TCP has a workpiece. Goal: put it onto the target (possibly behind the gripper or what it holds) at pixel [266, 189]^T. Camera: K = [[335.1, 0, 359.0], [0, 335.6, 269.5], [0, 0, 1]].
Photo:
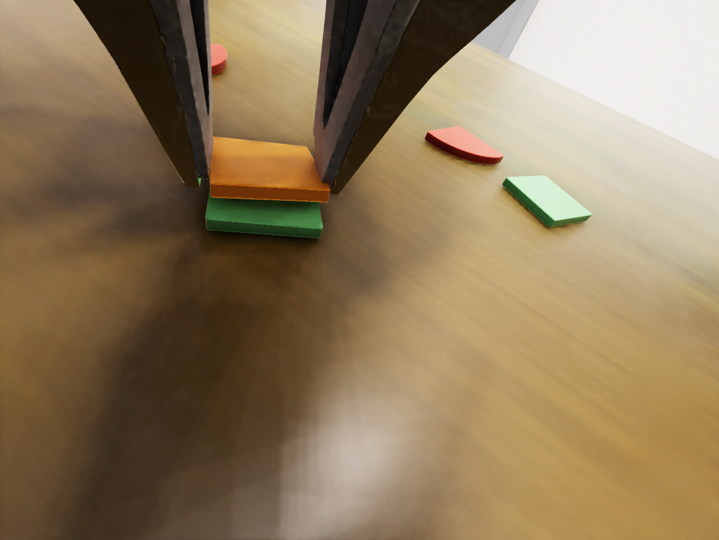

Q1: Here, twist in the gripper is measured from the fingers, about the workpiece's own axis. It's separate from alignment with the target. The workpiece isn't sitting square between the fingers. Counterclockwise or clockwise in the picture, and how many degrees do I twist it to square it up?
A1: Clockwise, 5°
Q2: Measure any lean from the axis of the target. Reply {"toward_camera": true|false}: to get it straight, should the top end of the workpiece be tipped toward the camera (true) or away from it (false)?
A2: {"toward_camera": true}
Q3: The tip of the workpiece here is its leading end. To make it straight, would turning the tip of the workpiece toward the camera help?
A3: No
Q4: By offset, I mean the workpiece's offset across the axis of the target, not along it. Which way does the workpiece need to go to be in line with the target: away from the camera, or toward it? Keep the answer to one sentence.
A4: It needs to go toward the camera.
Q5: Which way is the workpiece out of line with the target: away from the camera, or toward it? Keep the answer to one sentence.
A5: It is out of line away from the camera.
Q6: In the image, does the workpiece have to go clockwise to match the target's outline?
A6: Yes.
